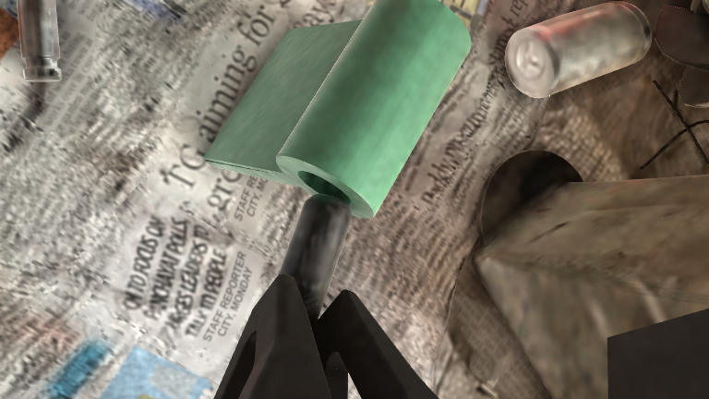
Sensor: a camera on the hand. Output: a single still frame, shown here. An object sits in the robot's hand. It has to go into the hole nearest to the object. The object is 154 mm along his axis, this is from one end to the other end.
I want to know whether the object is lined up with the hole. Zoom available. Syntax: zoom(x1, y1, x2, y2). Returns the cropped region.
zoom(240, 130, 410, 300)
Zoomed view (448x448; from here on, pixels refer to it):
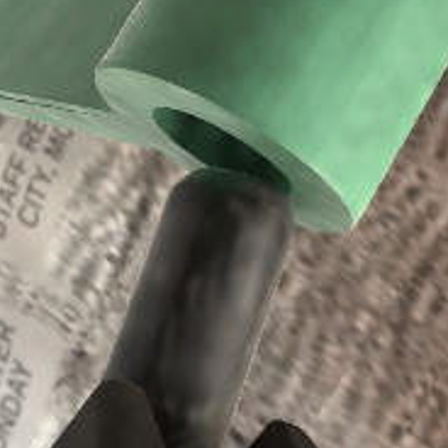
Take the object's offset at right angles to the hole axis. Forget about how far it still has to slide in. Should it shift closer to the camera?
Yes
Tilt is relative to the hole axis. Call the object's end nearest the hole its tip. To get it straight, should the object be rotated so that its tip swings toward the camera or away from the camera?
Toward the camera
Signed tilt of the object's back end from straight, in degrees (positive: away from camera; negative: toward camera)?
-8°
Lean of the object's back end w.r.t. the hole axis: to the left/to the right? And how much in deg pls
11° right
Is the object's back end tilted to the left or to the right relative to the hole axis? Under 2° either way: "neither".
right
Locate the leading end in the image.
(239,190)
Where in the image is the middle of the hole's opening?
(222,153)
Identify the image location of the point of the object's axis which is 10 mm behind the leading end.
(207,284)
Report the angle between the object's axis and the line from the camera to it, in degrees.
70
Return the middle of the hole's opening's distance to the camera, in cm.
17.5 cm
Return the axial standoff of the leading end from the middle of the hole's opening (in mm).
1.2
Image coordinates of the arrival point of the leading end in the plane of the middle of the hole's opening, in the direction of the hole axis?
(245,180)
